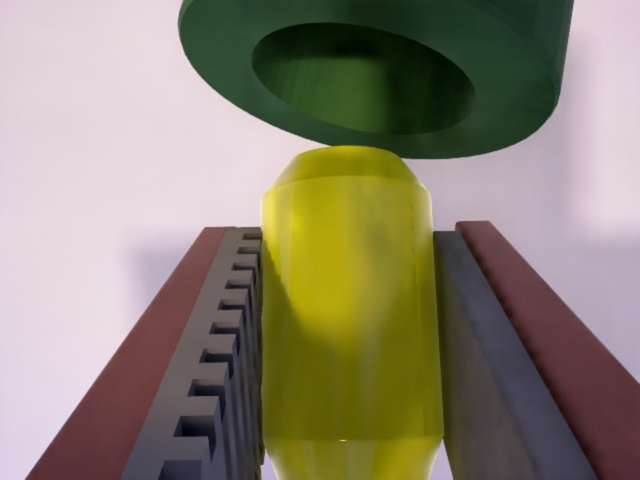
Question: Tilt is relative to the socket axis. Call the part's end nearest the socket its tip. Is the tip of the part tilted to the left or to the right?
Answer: The tip is tilted to the left.
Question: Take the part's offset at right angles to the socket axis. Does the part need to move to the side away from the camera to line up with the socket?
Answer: No
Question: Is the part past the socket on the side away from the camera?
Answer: Yes
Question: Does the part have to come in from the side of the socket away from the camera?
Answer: Yes
